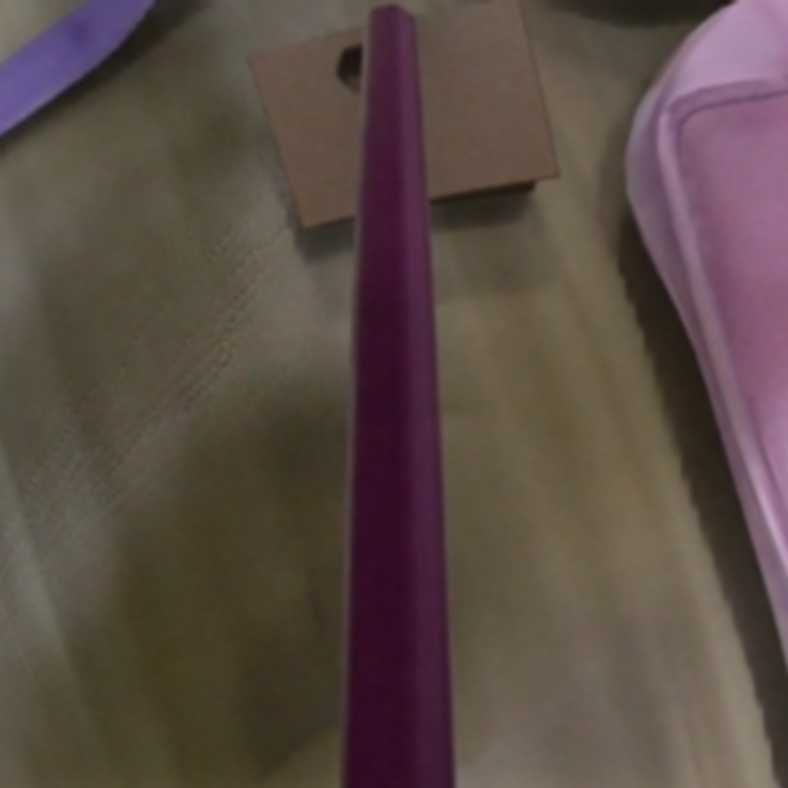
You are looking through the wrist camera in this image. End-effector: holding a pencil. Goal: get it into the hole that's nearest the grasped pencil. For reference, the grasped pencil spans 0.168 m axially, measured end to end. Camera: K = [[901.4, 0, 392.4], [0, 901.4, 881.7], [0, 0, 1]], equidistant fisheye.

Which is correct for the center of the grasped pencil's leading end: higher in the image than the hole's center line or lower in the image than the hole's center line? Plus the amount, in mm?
higher, 7.6 mm
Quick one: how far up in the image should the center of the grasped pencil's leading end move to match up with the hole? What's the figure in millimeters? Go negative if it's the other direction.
-7.6
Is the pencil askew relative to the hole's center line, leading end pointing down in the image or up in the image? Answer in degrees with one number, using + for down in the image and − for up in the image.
-26
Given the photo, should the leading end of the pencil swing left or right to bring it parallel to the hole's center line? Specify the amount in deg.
left, 1°
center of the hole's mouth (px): (363, 67)
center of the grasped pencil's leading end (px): (389, 23)
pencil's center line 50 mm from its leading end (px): (391, 152)
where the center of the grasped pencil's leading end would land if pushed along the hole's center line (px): (388, 29)
